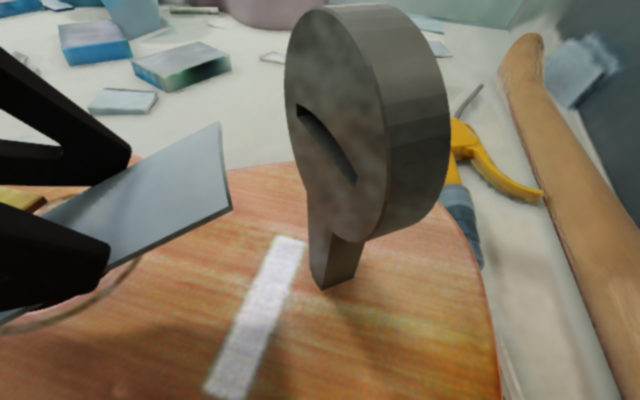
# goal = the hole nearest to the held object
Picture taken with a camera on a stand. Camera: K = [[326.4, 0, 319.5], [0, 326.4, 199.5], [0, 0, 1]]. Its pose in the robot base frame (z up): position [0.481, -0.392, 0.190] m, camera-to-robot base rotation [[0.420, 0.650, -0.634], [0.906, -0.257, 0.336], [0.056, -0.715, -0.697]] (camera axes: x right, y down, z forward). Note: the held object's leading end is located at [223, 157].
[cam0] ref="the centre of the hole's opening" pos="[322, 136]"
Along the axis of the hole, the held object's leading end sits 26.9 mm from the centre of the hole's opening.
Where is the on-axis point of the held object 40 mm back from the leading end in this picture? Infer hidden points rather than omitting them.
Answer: [89, 227]
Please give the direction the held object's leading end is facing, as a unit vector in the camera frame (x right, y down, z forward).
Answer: [0.89, -0.44, -0.09]
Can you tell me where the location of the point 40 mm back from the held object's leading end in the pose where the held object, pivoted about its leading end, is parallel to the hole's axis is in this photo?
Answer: [28, 198]
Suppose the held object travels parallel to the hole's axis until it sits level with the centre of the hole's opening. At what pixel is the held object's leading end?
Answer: [321, 136]
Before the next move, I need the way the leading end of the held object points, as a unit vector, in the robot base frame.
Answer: [0.15, 0.89, 0.43]
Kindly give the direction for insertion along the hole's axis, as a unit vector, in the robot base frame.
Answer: [0.00, 1.00, 0.00]
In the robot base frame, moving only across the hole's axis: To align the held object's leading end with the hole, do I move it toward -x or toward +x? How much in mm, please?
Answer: +x, 0.5 mm
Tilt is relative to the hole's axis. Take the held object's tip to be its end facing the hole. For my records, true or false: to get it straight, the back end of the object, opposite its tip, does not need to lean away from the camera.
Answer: True
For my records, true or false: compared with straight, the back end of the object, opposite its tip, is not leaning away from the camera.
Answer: False
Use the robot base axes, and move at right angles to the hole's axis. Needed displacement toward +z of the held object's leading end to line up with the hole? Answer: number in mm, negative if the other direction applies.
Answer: 0.4
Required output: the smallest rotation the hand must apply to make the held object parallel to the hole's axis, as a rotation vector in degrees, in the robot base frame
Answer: [-25, 0, 9]
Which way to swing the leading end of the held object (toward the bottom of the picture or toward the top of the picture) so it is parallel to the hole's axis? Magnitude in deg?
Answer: down, 14.9°
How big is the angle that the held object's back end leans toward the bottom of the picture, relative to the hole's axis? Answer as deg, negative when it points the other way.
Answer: 14.9
